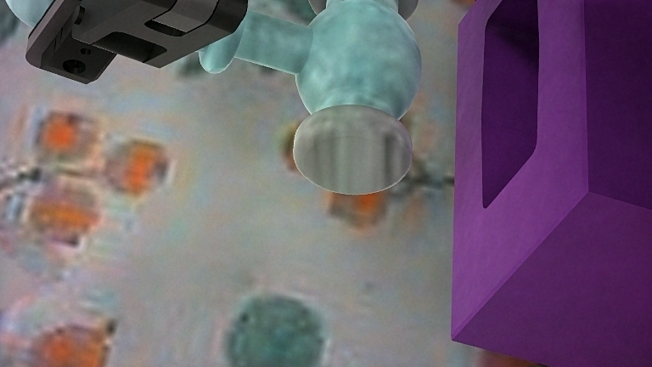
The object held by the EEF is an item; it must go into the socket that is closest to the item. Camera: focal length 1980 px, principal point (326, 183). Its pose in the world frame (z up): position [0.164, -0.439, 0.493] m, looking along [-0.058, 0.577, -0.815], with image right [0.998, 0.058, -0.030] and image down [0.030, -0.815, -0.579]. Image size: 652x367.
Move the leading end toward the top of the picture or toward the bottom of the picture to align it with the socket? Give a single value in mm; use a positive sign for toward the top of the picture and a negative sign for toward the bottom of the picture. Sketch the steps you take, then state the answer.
Leading end at (415, 85), socket at (509, 82)
Gap along the axis ≈ 24.6 mm
Pushed straight in, it lands at (490, 107)
Its miss has a component of 29.7 px toward the bottom of the picture
Scale that way ≈ 3.35 px/mm
Offset = 29.7 / 3.35 = 8.9 mm
Answer: +8.9

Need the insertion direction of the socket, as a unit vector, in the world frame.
[0.92, 0.00, -0.40]

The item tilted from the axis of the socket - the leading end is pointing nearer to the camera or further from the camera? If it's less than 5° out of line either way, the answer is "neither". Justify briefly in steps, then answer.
Leading end at (415, 85)
50 mm back along its center line: (259, 37)
If it were straight, that would be at (259, 38)
The difference has a component of 0.1 px nearer to the camera
At about 0.77 px/mm, that's 0.1 / 0.77 = 0.1 mm
Its rear end leans asin(0.1 / 50) = 0° that way
Answer: neither

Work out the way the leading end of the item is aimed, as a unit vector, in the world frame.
[0.91, 0.00, -0.41]

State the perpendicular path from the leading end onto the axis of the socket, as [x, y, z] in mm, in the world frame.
[5.2, 0.4, 11.9]

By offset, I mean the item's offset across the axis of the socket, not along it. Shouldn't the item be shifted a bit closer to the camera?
Yes

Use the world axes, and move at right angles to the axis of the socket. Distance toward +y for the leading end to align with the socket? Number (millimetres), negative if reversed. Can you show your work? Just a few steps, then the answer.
Move toward the bottom of the picture ≈ -8.8 mm, along [-0.26, -0.76, -0.60]
Move further from the camera ≈ -9.6 mm, along [-0.30, 0.66, -0.69]
y: -8.8 × -0.76 + -9.6 × 0.66 = 0.4 mm
Answer: +0.4
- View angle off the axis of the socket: 70°
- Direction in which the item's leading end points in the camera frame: [0.92, 0.26, 0.28]
